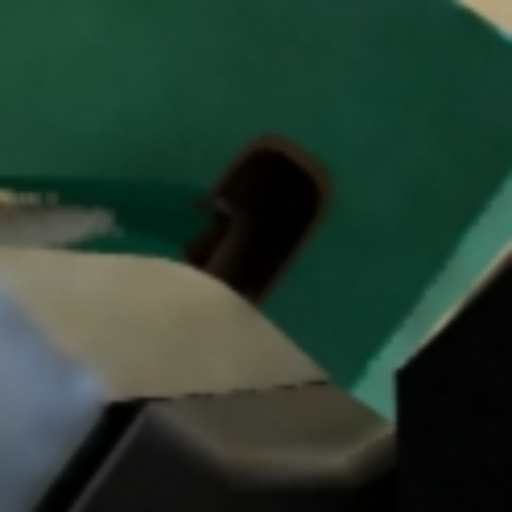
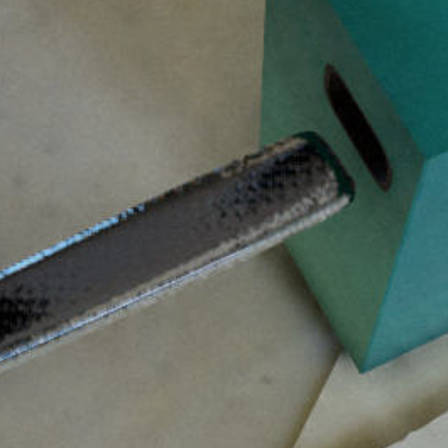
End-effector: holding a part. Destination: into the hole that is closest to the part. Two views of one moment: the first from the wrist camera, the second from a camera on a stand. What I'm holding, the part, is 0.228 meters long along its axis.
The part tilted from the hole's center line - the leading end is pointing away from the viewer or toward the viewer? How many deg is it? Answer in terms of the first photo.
1 degree toward
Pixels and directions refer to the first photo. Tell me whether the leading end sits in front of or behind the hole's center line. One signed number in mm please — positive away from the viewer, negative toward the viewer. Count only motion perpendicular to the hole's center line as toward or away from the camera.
3.3
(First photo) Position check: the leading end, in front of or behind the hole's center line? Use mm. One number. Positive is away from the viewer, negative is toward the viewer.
3.3
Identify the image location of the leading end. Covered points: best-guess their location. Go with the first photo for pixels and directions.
[189, 253]
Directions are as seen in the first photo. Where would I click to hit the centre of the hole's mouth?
[240, 240]
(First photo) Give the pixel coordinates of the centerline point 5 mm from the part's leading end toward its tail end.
[169, 254]
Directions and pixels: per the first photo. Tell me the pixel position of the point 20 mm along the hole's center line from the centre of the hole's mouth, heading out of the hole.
[168, 224]
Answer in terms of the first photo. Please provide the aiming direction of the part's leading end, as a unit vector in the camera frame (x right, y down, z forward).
[0.43, 0.18, 0.88]
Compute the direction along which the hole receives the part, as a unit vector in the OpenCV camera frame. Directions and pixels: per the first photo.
[0.41, 0.25, 0.88]
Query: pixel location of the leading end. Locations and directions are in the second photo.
[339, 162]
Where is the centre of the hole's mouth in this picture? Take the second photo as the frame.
[357, 128]
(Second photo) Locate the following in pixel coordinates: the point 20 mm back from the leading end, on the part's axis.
[228, 214]
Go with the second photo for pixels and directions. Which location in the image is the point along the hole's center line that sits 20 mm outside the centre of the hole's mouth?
[242, 172]
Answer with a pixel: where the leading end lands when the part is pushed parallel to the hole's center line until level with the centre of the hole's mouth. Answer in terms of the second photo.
[366, 151]
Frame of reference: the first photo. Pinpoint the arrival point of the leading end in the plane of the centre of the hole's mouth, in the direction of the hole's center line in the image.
[206, 256]
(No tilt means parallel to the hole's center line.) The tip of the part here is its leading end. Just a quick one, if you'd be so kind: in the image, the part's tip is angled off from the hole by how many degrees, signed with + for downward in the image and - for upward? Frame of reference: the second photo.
-3°
